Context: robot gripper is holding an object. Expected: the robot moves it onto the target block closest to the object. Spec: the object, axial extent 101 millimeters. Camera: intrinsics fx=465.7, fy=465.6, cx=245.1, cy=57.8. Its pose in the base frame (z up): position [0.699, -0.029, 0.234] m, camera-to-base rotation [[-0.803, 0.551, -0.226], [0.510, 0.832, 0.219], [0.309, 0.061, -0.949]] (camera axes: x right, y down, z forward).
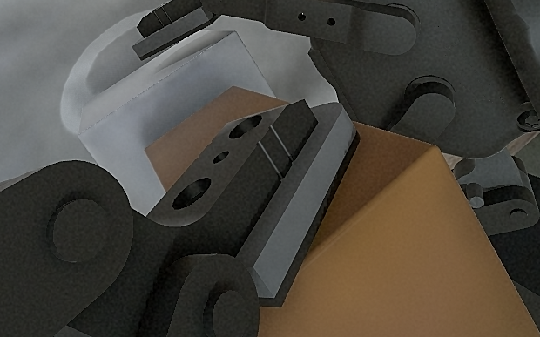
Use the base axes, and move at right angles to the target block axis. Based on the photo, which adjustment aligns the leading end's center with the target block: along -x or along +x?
+x
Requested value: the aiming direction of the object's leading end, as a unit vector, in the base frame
[0.03, 0.02, -1.00]
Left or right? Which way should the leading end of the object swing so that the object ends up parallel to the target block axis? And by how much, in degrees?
0.8° right
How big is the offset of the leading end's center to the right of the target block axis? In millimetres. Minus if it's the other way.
6
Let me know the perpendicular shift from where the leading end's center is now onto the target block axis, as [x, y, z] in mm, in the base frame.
[1.4, -9.5, 0.0]
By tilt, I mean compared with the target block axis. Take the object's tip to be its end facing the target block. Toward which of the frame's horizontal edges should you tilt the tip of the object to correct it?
Toward the top edge
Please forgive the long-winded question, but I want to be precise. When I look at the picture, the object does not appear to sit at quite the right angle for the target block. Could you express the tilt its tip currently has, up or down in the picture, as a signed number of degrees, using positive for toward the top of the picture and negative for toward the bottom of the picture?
-1.6°
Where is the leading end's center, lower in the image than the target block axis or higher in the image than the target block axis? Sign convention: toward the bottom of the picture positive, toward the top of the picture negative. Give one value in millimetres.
7
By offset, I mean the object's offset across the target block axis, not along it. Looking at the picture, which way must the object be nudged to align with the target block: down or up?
Up
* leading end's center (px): (231, 177)
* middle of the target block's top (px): (208, 153)
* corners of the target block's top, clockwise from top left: (75, 135), (236, 28), (320, 168), (180, 278)
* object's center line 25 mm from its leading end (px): (255, 200)
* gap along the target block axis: 8 mm
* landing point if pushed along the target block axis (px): (225, 171)
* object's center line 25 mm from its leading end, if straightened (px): (254, 203)
